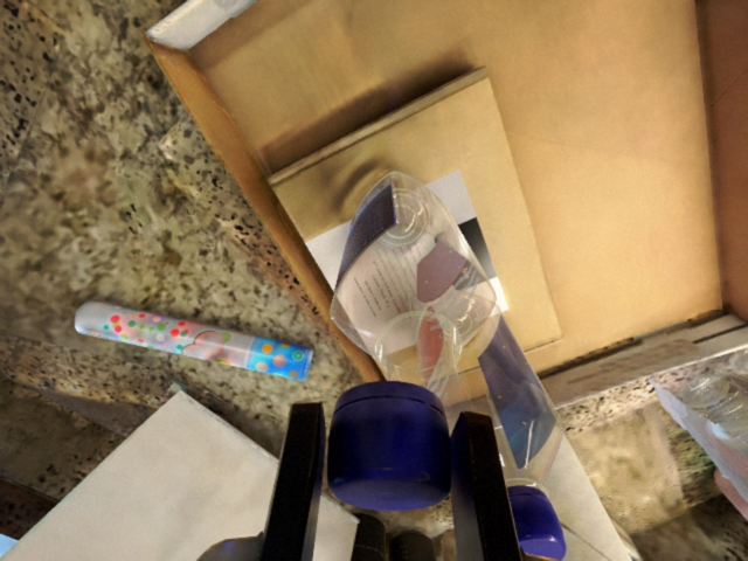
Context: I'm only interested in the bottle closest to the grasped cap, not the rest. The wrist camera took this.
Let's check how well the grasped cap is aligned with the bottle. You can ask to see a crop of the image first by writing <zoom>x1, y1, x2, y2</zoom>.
<zoom>210, 241, 530, 561</zoom>
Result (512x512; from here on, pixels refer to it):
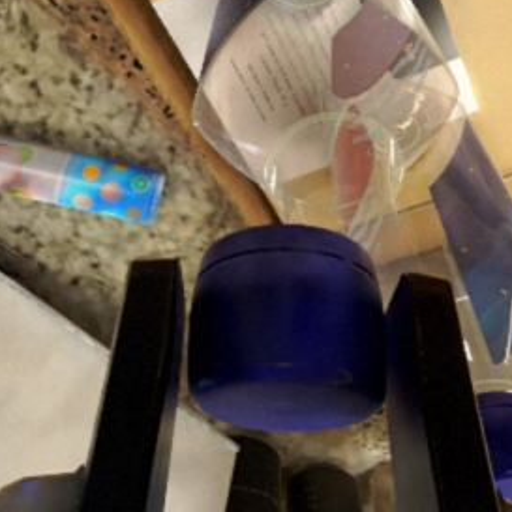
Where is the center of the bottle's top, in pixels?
(341, 230)
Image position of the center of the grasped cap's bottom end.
(286, 266)
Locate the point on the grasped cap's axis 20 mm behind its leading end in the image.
(286, 395)
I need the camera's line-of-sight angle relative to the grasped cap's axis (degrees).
64°
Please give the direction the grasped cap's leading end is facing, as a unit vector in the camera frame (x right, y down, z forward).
[0.03, -0.70, 0.71]
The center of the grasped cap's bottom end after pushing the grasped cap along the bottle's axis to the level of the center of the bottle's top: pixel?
(285, 205)
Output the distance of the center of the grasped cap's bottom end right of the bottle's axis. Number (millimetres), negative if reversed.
-10.7
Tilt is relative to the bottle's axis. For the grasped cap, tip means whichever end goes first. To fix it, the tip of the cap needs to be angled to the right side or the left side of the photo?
It needs to be angled to the left side.
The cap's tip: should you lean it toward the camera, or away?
away
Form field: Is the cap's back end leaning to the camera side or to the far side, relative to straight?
The back end leans 17° to the far side.
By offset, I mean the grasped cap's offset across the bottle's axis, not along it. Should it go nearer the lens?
No
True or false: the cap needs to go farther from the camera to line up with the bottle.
True
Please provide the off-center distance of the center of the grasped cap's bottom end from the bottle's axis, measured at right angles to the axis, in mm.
13.2 mm
